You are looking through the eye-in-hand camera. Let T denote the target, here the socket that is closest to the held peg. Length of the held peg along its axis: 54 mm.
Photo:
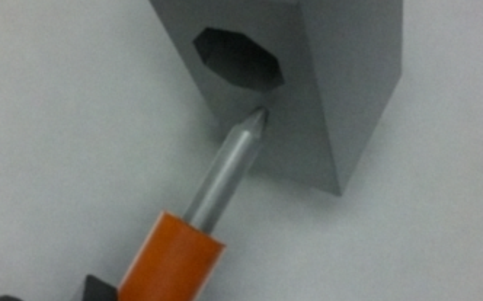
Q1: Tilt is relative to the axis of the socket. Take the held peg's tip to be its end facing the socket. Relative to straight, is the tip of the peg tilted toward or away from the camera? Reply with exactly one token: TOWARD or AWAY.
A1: TOWARD

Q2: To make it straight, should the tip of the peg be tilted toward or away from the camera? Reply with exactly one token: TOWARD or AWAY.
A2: AWAY

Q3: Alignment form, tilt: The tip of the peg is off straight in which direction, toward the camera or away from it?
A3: The tip is off straight by 12° toward the camera.

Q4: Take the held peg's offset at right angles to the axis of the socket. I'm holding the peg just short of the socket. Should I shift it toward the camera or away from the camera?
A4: I should shift it toward the camera.

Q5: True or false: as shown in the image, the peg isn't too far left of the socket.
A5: True
